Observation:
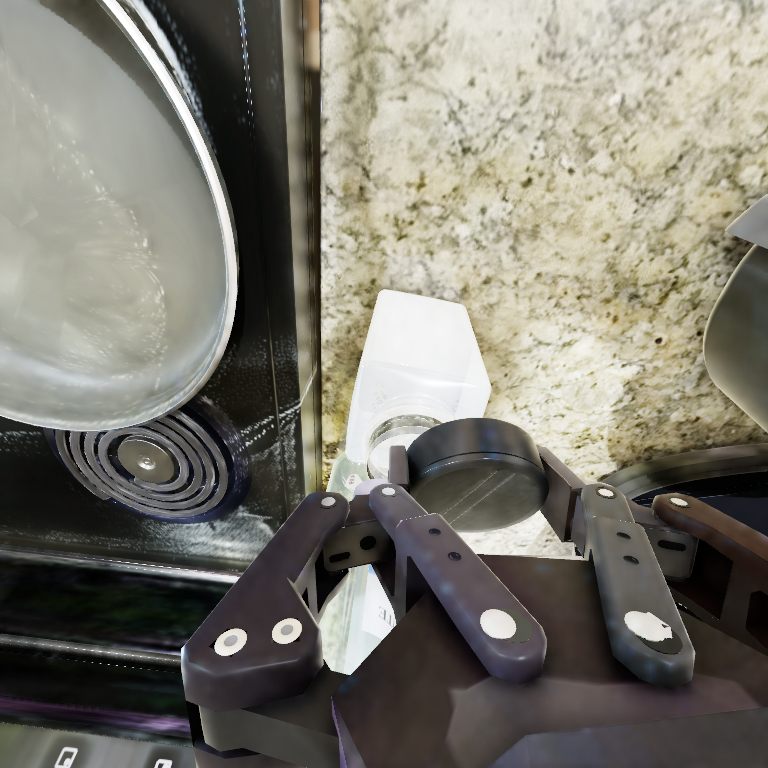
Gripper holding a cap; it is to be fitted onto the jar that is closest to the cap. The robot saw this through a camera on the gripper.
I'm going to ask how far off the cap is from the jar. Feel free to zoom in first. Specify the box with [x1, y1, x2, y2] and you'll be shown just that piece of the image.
[260, 310, 620, 670]
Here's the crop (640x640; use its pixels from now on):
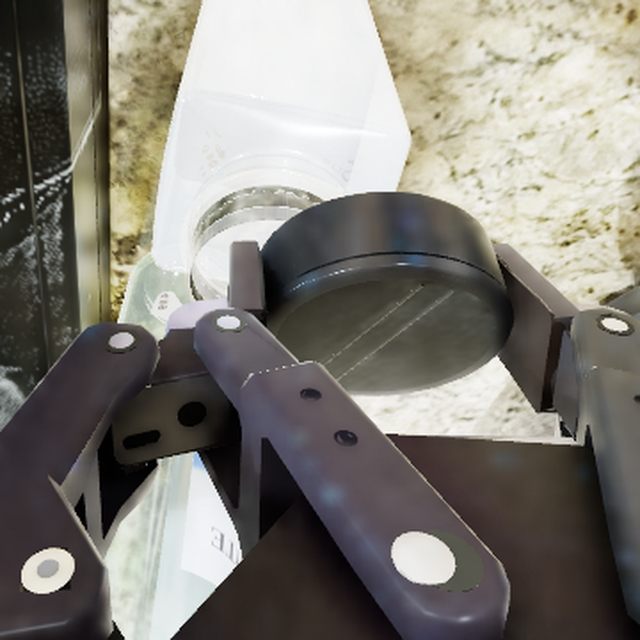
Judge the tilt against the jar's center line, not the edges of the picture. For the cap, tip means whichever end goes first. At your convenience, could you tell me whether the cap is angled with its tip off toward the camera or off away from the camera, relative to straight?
Toward
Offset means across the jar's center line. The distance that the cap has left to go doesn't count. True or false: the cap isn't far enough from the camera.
True
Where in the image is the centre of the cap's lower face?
[371, 266]
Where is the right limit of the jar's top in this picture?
[361, 280]
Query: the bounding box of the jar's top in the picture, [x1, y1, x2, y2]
[184, 215, 359, 345]
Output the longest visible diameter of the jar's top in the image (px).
175
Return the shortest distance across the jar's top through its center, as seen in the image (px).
129
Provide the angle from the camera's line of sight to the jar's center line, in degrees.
44
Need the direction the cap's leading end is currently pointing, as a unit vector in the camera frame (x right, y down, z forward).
[0.02, -0.69, 0.73]
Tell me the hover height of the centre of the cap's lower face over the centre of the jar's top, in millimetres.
16.6
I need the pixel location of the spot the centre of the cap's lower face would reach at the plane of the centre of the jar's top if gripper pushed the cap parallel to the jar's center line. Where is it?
[363, 222]
